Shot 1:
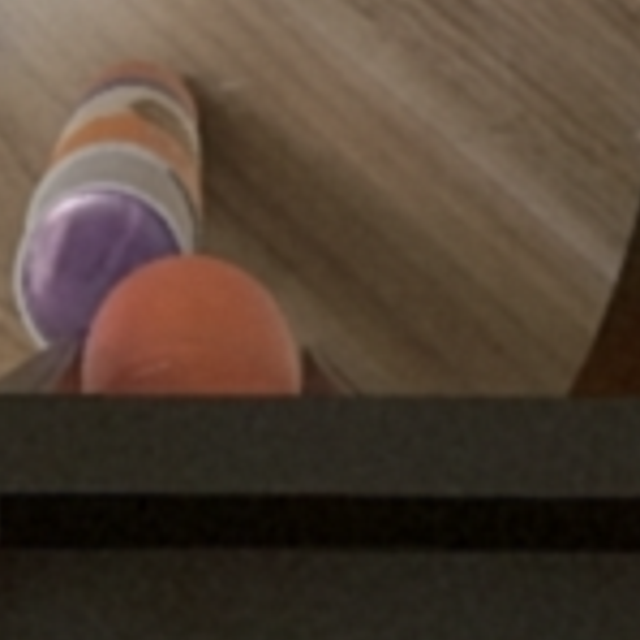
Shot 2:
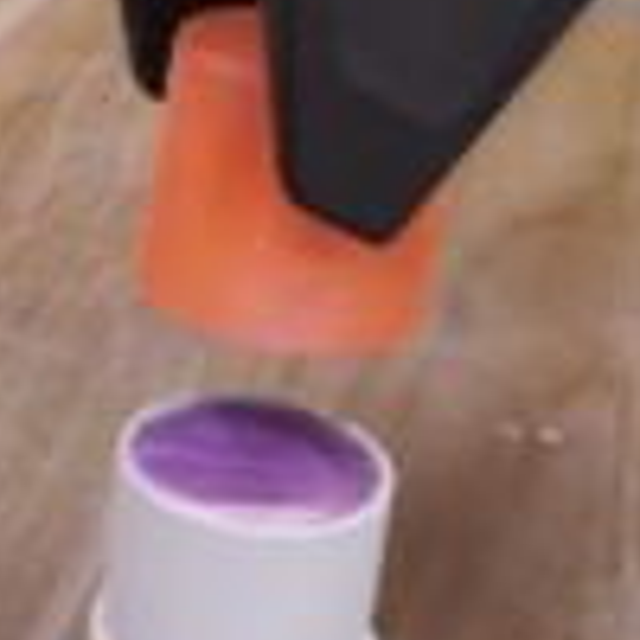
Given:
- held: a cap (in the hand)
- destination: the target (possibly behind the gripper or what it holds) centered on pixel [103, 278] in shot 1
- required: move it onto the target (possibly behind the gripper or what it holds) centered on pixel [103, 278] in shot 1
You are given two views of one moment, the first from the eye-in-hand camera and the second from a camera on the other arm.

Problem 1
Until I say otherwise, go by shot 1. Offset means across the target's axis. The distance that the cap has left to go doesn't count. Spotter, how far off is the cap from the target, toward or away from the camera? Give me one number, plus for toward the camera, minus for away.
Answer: -5.8 mm
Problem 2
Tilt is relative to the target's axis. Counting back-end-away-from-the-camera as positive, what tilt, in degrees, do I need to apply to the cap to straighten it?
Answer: -4.3 degrees
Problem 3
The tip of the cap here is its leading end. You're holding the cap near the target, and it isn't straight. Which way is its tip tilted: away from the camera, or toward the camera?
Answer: toward
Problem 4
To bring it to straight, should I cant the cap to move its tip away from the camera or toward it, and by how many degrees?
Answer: Tip away from the camera, 4.3°
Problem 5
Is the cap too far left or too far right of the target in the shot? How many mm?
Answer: Right, 12.6 mm
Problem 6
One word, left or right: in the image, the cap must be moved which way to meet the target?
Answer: left
